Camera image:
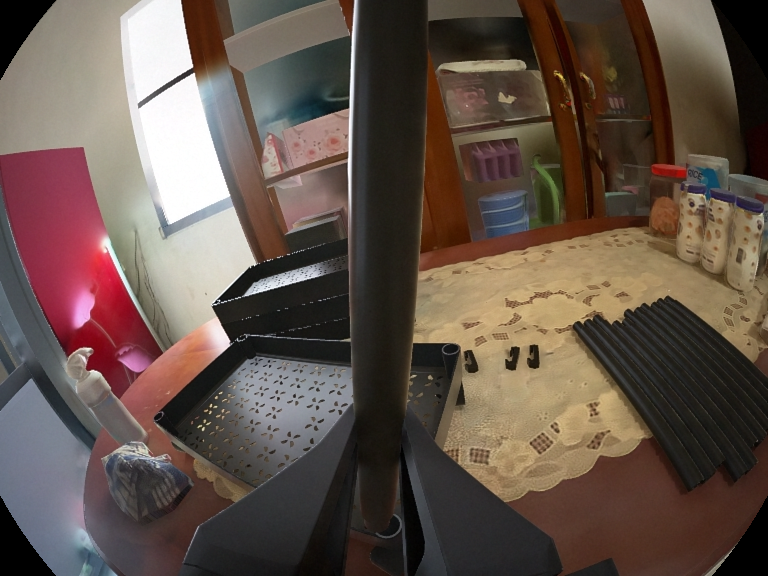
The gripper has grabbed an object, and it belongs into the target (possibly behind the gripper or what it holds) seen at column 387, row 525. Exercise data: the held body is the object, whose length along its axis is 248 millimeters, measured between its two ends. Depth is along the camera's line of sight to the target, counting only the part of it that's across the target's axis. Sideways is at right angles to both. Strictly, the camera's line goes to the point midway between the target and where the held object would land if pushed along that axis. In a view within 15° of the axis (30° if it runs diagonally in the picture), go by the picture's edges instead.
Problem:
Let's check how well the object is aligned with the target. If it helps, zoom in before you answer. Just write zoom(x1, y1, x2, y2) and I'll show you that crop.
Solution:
zoom(320, 460, 420, 560)
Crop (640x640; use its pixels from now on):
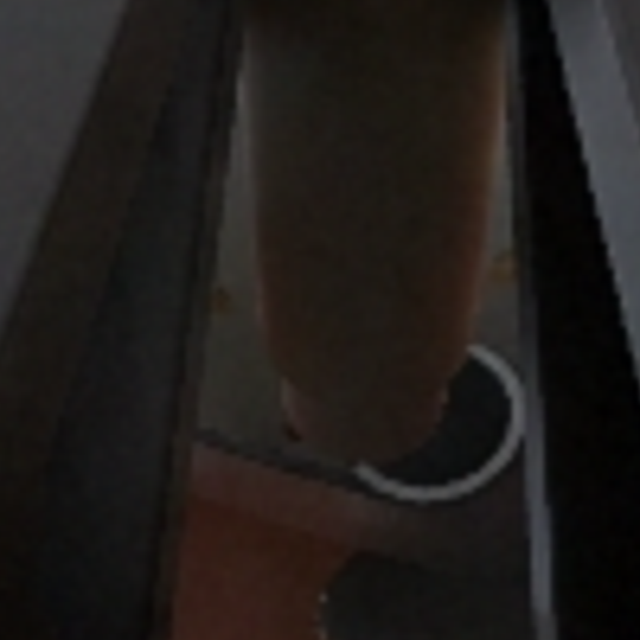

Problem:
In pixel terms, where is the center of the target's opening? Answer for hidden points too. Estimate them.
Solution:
(431, 417)

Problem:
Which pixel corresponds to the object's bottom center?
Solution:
(364, 399)

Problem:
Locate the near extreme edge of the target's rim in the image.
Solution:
(474, 470)

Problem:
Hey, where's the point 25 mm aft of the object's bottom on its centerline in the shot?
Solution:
(367, 284)

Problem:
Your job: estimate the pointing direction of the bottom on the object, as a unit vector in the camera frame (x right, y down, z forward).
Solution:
[-0.03, 0.92, 0.39]

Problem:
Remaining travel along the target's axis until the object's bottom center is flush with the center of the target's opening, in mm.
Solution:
11.2 mm

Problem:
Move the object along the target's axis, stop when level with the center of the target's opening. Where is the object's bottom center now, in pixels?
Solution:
(397, 438)

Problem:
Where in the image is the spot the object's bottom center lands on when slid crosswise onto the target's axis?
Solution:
(401, 377)
